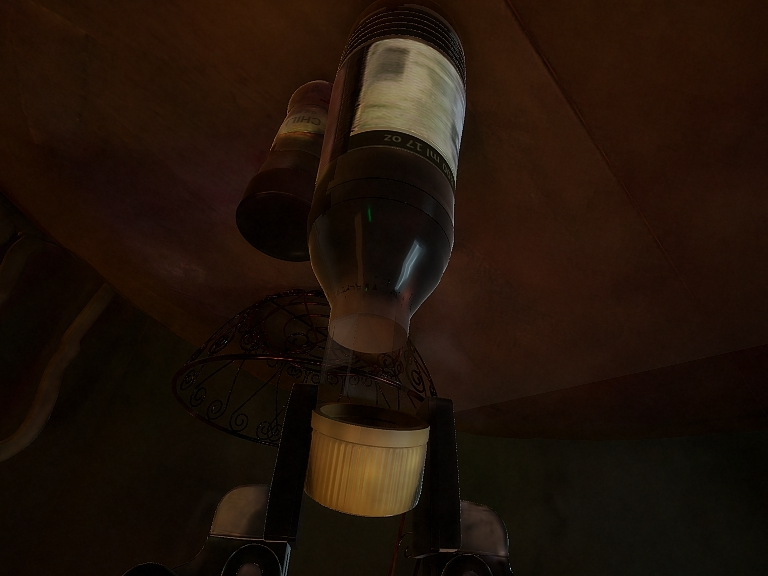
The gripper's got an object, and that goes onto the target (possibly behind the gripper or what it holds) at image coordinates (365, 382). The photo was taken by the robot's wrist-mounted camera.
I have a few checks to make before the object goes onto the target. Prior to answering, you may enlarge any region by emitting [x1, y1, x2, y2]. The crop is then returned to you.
[280, 360, 470, 550]
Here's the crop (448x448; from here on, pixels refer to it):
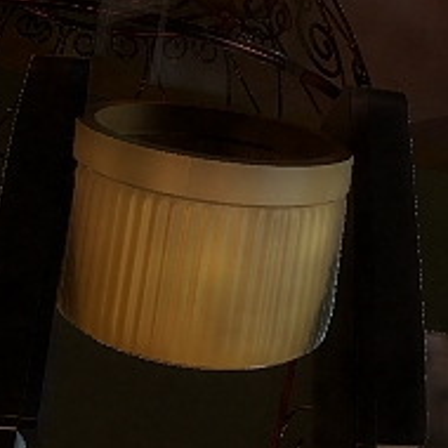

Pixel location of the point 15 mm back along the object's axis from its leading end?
[196, 261]

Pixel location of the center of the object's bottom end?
[214, 128]

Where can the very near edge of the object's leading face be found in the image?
[210, 159]

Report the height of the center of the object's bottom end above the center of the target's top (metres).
0.0091

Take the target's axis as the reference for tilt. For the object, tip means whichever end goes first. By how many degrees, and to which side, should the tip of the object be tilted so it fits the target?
2° to the left

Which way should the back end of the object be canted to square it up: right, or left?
It should be canted right.

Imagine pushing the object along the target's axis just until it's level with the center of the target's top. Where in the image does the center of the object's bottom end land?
[222, 56]

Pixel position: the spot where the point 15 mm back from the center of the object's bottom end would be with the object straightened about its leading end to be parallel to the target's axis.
[200, 265]

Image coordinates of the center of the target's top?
[201, 53]

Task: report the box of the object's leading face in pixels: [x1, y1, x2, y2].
[75, 99, 353, 166]

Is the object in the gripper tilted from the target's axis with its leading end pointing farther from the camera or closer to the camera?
closer

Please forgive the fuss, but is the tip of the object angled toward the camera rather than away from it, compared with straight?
Yes
